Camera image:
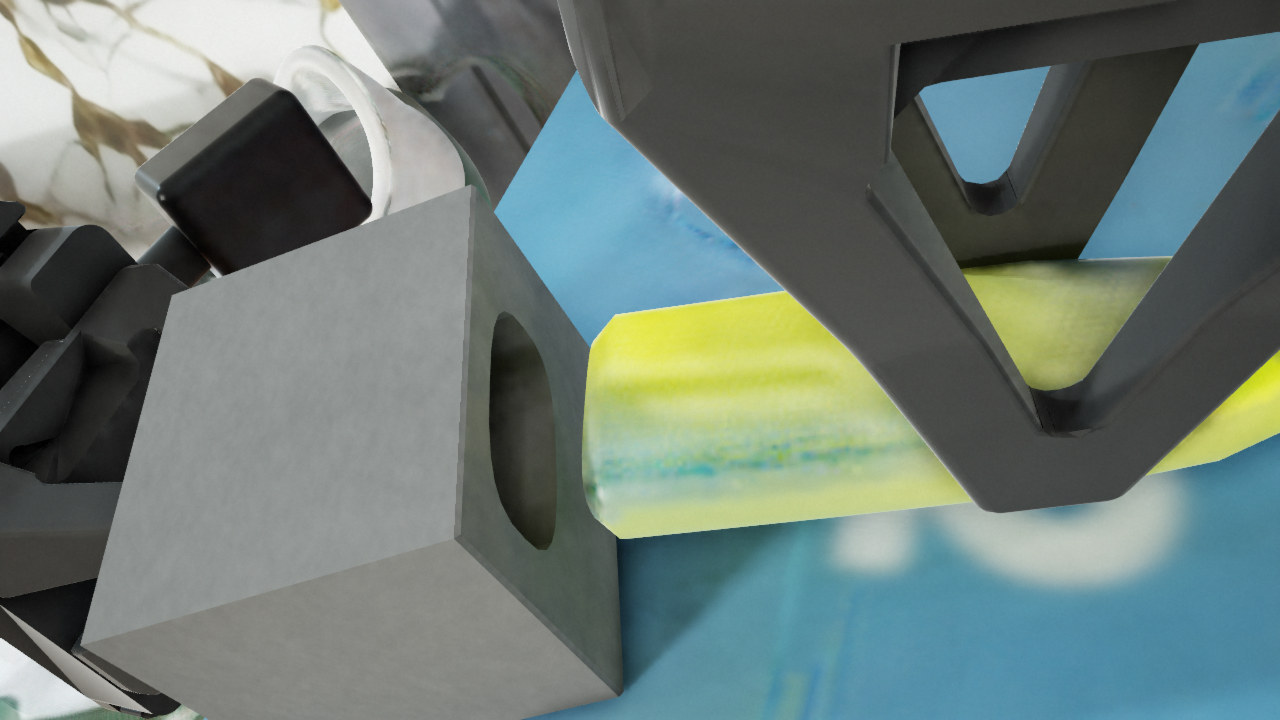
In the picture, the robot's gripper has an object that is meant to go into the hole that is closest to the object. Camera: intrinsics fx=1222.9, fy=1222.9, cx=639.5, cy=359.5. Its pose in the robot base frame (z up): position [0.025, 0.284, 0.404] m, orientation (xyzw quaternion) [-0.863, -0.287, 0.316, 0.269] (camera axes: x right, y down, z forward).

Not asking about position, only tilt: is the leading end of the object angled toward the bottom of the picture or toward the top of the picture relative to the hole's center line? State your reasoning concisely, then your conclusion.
Leading end at (595, 427)
50 mm back along its center line: (1047, 375)
If it were straight, that would be at (1032, 294)
The difference has a component of 82.8 px toward the bottom of the picture
At about 9.5 px/mm, that's 82.8 / 9.5 = 8.7 mm
Its back end leans asin(8.7 / 50) = 10° that way, so its leading end points toward the top of the picture
So: up

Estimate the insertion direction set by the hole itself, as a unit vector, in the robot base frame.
[-0.67, -0.74, 0.00]

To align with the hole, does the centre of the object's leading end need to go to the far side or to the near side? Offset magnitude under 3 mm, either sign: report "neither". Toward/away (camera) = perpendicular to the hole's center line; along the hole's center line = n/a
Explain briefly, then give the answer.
Leading end at (595, 427), hole at (524, 426)
Gap along the axis ≈ 9.1 mm
Pushed straight in, it lands at (524, 448)
Its miss has a component of 6.5 px to the near side
Scale that way ≈ 3.12 px/mm
Offset = 6.5 / 3.12 = 2.1 mm
So: neither

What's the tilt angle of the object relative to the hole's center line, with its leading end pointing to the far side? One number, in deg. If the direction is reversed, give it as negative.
-4

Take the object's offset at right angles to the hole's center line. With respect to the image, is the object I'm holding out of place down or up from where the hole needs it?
down

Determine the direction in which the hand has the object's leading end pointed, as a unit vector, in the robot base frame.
[-0.72, -0.68, 0.17]

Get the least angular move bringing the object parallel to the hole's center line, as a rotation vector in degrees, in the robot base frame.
[7, -7, 4]
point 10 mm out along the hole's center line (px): (601, 402)
